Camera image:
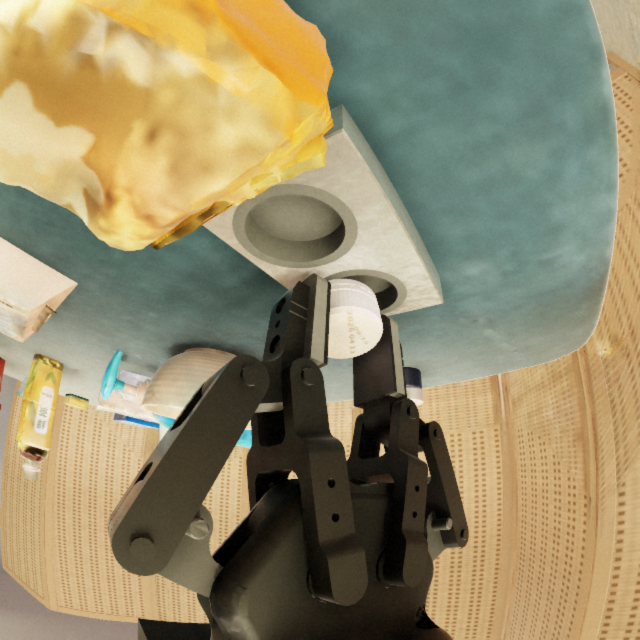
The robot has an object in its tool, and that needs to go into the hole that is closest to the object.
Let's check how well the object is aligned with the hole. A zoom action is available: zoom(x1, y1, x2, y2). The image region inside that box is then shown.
zoom(230, 190, 430, 390)
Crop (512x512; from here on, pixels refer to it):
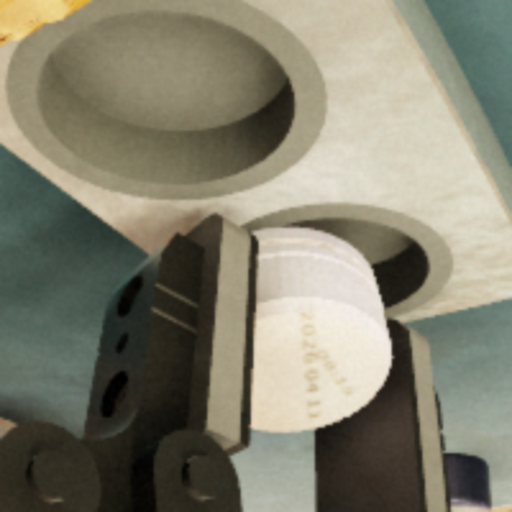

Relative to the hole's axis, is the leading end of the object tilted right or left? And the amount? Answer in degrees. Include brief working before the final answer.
Leading end at (280, 299)
10 mm back along its center line: (285, 344)
If it were straight, that would be at (279, 353)
The difference has a component of 6.3 px right
At about 6.13 px/mm, that's 6.3 / 6.13 = 1.0 mm
Its rear end leans asin(1.0 / 10) = 6° that way, so its leading end points left
=> Left, 6°

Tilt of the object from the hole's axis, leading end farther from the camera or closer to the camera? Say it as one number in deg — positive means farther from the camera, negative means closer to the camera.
16

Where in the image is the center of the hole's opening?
(332, 273)

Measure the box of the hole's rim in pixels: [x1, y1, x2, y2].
[234, 218, 428, 317]

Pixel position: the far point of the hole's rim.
(329, 317)

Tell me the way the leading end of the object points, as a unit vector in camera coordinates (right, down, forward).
[-0.04, -0.74, 0.67]

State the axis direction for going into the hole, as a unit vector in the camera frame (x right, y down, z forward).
[0.04, -0.90, 0.44]

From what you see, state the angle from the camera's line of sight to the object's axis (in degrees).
46°

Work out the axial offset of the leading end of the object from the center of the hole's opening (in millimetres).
5.3 mm

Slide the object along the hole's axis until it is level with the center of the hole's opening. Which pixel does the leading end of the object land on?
(280, 272)
